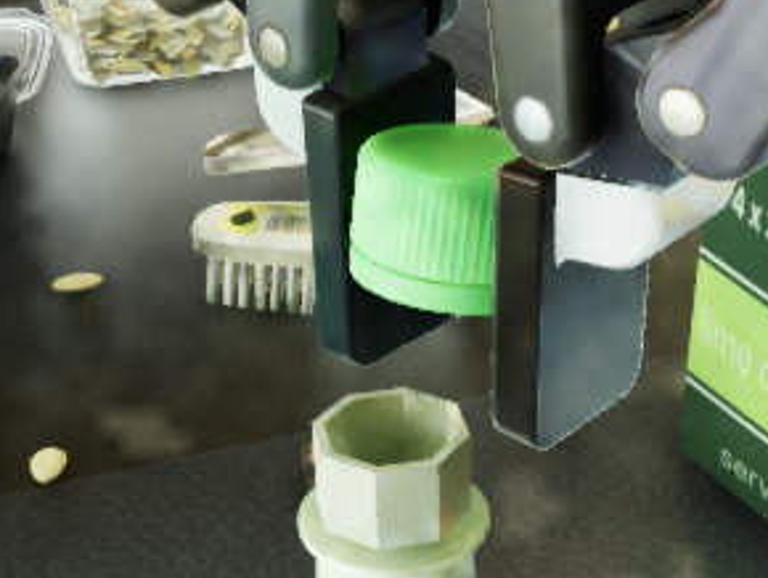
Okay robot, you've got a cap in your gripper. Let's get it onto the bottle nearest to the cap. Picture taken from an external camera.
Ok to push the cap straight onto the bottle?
Not yet. Tilt the cap's rear end 6° to the left and 7° toward the viewer, pivoting on its bottom. Shift the cap 8.5 mm to the left and 1.8 mm away from the viewer. Then push it straight on.
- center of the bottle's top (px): (389,428)
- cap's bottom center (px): (454,274)
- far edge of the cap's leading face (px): (451,239)
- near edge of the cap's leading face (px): (458,314)
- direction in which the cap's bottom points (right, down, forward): [-0.07, 0.90, 0.43]
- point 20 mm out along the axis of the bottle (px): (386,294)
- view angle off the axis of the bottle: 57°
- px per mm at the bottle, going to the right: 7.6
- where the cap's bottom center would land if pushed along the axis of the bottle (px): (454,435)
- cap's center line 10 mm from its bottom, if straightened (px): (455,200)
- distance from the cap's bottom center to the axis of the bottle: 8.7 mm
